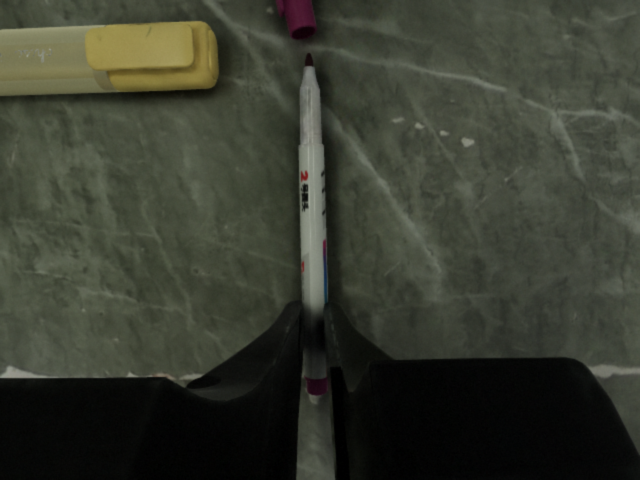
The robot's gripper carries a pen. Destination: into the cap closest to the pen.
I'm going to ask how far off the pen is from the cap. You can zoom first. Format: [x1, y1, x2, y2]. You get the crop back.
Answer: [250, 10, 380, 140]
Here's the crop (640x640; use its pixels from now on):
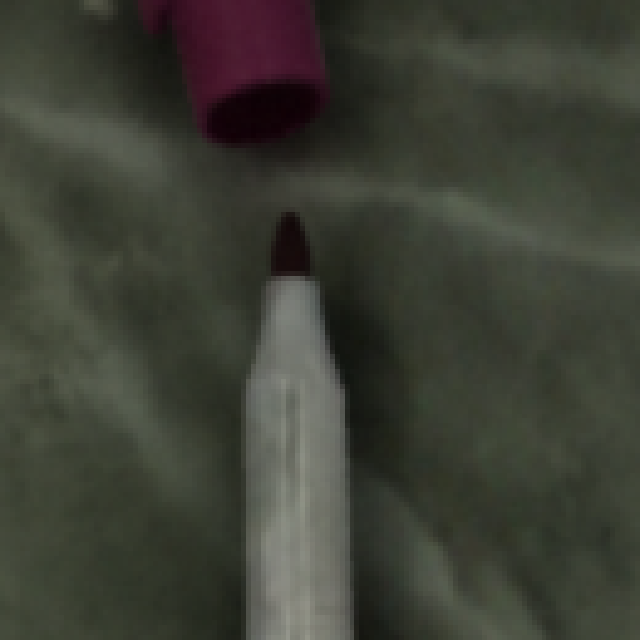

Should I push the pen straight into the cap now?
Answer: No. Swing the pen's back end 11° to the right and 3° further from the camera, pivoting on its leading end. Move the pen 1.9 mm further from the camera. Then slide it straight in.

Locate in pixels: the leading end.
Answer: [289, 212]

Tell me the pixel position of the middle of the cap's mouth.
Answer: [263, 113]

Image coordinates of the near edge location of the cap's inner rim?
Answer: [257, 85]

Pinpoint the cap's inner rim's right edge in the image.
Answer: [321, 97]

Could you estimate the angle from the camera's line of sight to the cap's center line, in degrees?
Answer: 66

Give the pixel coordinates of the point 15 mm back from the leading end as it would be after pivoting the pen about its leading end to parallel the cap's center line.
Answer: [332, 406]

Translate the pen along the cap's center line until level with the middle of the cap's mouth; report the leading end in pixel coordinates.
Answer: [264, 101]

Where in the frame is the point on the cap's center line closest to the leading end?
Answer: [288, 222]

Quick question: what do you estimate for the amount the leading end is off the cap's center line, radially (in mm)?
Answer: 1.9
